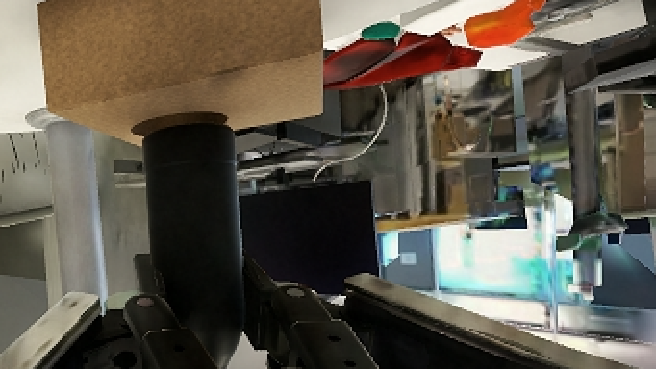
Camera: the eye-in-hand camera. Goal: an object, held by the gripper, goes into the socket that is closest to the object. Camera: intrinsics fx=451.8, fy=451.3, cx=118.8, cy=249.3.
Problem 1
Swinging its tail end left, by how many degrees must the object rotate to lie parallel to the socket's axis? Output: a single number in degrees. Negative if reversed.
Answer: -1
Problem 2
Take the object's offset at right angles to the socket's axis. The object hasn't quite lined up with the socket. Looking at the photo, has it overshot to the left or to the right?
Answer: It has overshot to the right.
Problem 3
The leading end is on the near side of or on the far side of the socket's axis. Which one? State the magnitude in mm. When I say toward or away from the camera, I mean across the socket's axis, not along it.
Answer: Unclear from this view: probably between 14 mm to the near side and 1 mm to the near side. A closer look or another angle would help.
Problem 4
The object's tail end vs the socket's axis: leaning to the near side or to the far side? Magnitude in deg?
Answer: near side, 1°
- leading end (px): (187, 133)
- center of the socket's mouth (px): (178, 125)
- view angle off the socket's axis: 78°
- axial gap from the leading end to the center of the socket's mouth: 4 mm
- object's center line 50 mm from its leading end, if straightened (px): (199, 276)
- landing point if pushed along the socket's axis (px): (186, 122)
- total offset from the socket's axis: 5 mm
